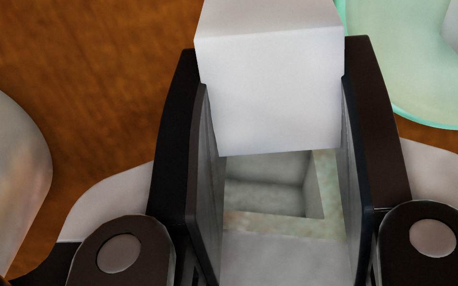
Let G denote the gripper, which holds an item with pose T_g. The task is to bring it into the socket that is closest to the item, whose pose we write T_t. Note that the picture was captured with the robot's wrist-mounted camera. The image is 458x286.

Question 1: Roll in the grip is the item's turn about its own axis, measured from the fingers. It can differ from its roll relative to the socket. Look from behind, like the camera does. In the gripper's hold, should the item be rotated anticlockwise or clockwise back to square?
It should be rotated clockwise by 2 degrees.

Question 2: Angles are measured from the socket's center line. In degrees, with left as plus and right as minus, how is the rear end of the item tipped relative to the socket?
+14°

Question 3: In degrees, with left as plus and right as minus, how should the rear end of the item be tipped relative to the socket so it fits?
-14°

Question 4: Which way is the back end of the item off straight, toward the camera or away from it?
Toward the camera, by 2°.

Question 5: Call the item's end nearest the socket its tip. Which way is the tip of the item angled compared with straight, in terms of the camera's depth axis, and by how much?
Away from the camera, 2°

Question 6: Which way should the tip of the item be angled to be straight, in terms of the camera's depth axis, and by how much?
Toward the camera, 2°

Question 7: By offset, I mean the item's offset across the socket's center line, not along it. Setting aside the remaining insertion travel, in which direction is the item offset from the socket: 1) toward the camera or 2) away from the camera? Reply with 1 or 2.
1

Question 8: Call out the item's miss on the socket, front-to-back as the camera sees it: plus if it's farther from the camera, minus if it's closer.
-7.1 mm

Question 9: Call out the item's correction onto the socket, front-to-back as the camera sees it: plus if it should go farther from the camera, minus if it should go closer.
+7.1 mm

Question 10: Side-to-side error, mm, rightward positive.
-1.0 mm
